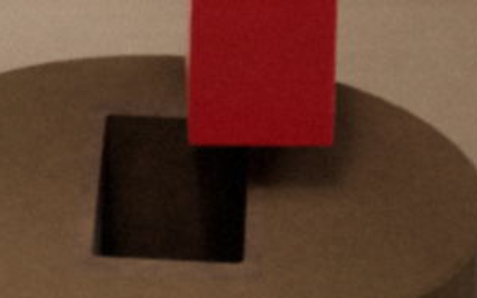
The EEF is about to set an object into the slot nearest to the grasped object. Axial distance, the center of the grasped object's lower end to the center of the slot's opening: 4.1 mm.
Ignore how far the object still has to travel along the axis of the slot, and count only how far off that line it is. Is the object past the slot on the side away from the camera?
Yes

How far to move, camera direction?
17.3 mm toward the camera.

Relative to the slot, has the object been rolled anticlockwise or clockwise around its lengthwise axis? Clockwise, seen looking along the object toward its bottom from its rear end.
anticlockwise

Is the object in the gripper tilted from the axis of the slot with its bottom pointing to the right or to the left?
right

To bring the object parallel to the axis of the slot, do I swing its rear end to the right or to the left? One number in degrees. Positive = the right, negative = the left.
1.7

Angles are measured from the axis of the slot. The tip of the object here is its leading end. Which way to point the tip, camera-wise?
Away from the camera.

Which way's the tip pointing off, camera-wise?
Toward the camera.

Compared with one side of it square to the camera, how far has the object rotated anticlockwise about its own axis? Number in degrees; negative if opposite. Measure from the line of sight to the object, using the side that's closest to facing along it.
2.0
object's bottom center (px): (256, 98)
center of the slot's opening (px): (172, 186)
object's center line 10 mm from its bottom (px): (258, 21)
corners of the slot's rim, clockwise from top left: (106, 114), (250, 121), (243, 263), (90, 256)
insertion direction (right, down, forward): [-0.01, 0.88, 0.48]
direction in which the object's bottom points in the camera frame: [0.00, 0.93, 0.36]
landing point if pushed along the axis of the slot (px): (255, 128)
